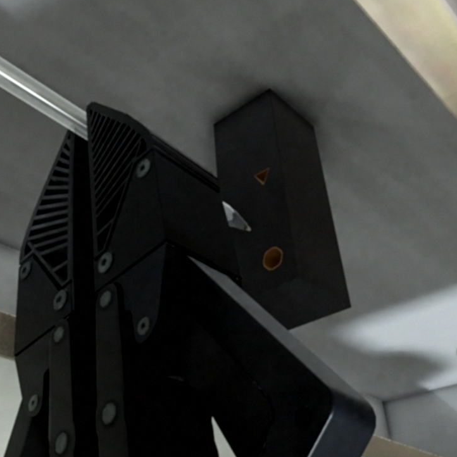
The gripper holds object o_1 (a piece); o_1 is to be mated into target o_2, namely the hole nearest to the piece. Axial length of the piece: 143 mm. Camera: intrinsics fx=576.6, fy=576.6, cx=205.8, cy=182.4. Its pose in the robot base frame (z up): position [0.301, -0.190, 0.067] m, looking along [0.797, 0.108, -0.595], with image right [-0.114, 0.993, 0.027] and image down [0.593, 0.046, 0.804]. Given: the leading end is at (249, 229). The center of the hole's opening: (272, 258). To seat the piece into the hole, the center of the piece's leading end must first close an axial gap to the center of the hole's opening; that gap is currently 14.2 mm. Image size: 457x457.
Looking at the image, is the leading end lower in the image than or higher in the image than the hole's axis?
higher
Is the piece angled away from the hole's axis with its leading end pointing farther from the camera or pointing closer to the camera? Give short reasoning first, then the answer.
Leading end at (249, 229)
50 mm back along its center line: (161, 174)
If it were straight, that would be at (162, 176)
The difference has a component of 2.0 px farther from the camera
At about 1.54 px/mm, that's 2.0 / 1.54 = 1.3 mm
Its tail end leans asin(1.3 / 50) = 1° that way, so its leading end points closer to the camera
So: closer
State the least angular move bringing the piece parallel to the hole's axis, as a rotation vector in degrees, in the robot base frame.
[-1, 1, 0]
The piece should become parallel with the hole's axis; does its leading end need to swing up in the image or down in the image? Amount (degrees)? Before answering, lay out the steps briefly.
Leading end at (249, 229)
50 mm back along its center line: (161, 174)
If it were straight, that would be at (162, 176)
The difference has a component of 2.1 px up in the image
At about 2.8 px/mm, that's 2.1 / 2.8 = 0.8 mm
Its tail end leans asin(0.8 / 50) = 1° that way, so its leading end points down in the image
So: 1° up
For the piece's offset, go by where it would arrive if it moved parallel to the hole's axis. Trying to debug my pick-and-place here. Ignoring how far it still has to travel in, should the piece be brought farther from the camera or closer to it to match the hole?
Closer
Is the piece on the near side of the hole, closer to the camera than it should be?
No
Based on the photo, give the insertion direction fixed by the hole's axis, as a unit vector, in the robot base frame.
[0.66, 0.75, 0.00]
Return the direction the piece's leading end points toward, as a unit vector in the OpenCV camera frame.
[0.68, 0.45, 0.59]
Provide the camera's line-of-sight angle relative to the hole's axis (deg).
43
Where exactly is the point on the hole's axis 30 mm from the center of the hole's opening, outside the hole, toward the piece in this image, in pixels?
(225, 231)
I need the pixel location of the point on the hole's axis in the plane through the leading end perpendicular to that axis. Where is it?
(251, 246)
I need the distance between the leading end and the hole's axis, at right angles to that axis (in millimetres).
7.7
